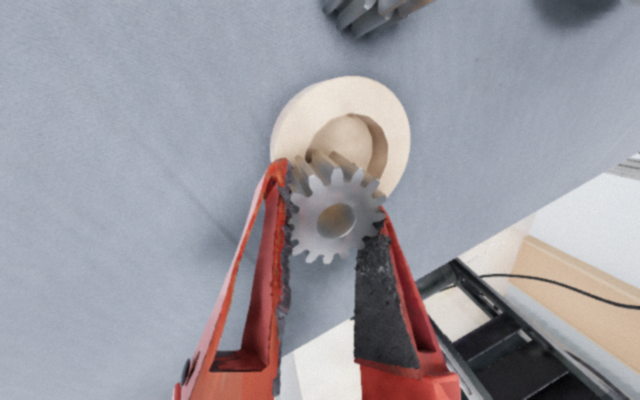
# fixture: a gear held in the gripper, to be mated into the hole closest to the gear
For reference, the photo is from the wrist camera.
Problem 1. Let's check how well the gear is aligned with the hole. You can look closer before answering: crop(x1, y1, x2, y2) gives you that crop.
crop(110, 20, 400, 310)
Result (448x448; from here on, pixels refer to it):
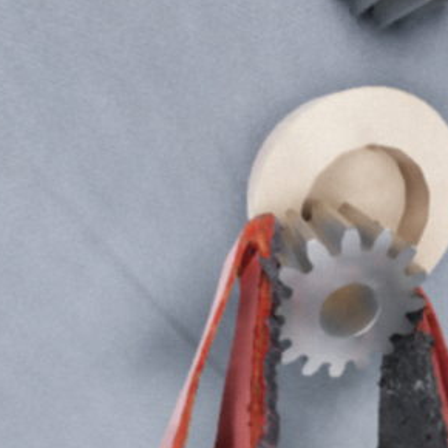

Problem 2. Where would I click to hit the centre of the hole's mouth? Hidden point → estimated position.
(368, 221)

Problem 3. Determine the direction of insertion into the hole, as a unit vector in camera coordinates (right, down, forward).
[-0.30, -0.45, 0.84]

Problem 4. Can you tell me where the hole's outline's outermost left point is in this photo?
(300, 227)

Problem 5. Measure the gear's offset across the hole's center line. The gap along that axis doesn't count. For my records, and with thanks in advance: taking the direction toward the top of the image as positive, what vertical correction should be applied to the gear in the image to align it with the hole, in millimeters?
+12.1 mm

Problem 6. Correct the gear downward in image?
No

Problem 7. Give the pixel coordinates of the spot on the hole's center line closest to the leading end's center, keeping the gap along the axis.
(374, 224)

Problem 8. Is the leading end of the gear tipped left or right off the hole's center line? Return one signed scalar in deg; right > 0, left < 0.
1

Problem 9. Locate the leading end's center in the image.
(321, 267)

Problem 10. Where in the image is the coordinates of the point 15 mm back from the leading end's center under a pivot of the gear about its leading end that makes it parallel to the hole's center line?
(337, 290)

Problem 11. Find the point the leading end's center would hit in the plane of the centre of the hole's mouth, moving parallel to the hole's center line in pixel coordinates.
(318, 262)

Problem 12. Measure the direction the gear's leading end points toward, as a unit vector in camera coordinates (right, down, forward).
[-0.28, -0.46, 0.84]

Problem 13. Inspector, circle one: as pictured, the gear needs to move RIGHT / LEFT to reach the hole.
Right

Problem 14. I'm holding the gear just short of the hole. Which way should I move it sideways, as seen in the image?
Right.

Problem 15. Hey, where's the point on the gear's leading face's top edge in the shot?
(321, 198)

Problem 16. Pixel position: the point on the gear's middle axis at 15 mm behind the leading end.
(336, 291)

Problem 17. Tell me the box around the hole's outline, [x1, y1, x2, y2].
[300, 144, 429, 283]

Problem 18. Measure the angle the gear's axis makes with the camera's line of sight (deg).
30
